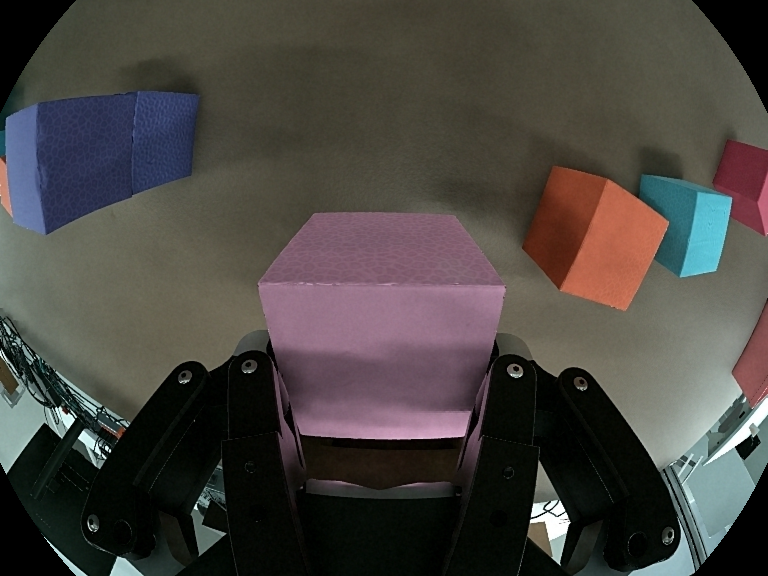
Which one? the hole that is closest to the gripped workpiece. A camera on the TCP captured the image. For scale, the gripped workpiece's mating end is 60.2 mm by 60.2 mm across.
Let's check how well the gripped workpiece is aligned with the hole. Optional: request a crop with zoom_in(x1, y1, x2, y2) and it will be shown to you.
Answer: zoom_in(180, 176, 580, 576)
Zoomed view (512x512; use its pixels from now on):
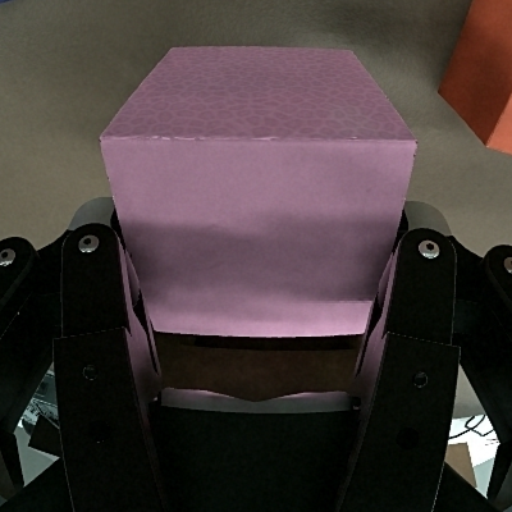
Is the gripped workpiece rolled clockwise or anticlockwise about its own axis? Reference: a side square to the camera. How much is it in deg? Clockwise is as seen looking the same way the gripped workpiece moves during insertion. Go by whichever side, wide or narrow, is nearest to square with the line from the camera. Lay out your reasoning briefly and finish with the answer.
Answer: Across its leading end, its midline runs from (171, 258) to (349, 261)
Square to the camera, that would run from (171, 258) to (349, 261)
So it's rolled about 0°
Answer: 0°
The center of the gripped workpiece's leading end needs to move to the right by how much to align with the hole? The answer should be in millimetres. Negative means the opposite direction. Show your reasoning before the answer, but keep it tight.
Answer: Leading end at (260, 262), hole at (274, 280)
Gap along the axis ≈ 17.2 mm
Pushed straight in, it lands at (260, 293)
Its miss has a component of 13.4 px to the left
Scale that way ≈ 2.71 px/mm
Offset = 13.4 / 2.71 = 4.9 mm
Answer: 4.9
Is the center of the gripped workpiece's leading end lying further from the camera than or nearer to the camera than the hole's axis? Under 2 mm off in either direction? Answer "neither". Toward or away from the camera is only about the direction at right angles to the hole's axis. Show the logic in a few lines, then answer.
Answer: Leading end at (260, 262), hole at (274, 280)
Gap along the axis ≈ 17.2 mm
Pushed straight in, it lands at (260, 293)
Its miss has a component of 12.7 px nearer to the camera
Scale that way ≈ 2.07 px/mm
Offset = 12.7 / 2.07 = 6.1 mm
Answer: Nearer
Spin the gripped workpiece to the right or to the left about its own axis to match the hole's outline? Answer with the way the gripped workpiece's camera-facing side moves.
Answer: Left
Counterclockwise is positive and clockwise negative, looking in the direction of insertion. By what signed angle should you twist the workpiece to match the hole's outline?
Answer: -2°
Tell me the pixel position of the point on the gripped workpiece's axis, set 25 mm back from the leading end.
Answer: (261, 205)
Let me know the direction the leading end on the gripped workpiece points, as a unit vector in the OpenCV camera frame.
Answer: [-0.01, 0.86, 0.51]
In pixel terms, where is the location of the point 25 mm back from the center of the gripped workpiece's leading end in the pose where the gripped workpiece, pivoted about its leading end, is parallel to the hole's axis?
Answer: (259, 204)
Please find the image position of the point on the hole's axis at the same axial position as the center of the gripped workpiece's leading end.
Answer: (275, 249)
